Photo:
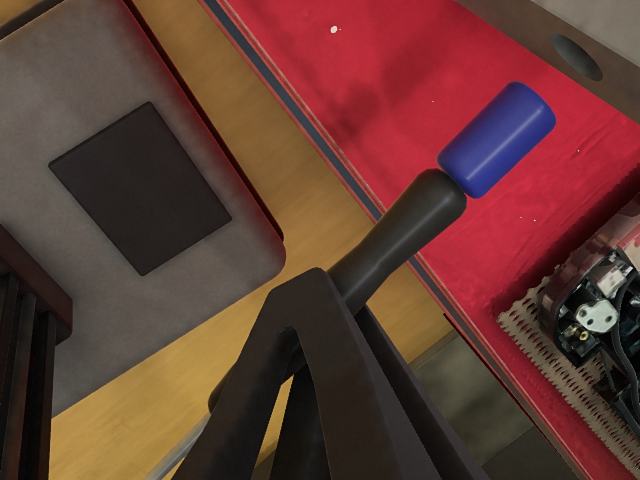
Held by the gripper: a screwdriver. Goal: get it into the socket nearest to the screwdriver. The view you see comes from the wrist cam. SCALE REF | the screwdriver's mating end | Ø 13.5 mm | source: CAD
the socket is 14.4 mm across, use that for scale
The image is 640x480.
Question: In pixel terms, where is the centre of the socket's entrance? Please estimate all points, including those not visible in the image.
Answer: (576, 57)
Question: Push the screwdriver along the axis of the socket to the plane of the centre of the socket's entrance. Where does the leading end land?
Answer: (580, 54)
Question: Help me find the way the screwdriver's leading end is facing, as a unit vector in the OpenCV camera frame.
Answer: [0.69, -0.71, -0.14]
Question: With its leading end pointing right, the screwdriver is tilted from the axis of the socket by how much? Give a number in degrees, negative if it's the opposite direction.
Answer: 1
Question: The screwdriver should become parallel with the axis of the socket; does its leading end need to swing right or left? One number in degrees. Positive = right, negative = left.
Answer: -1
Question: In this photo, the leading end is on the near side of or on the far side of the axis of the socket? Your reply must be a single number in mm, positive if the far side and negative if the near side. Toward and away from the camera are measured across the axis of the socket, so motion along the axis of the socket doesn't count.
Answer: -3.8
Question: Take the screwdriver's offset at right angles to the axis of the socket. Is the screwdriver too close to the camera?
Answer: Yes.
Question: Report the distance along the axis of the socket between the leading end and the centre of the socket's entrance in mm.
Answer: 12.6 mm
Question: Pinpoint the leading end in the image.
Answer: (536, 99)
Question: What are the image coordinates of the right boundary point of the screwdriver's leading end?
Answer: (559, 121)
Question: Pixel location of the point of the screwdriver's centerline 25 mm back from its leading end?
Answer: (450, 185)
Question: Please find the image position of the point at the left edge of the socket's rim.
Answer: (550, 34)
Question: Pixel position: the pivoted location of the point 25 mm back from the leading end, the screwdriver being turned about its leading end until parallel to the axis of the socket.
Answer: (451, 187)
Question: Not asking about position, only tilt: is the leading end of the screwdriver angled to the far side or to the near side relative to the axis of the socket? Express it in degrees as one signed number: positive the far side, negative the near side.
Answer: 0
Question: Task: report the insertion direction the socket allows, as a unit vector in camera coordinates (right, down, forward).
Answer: [0.68, -0.72, -0.14]
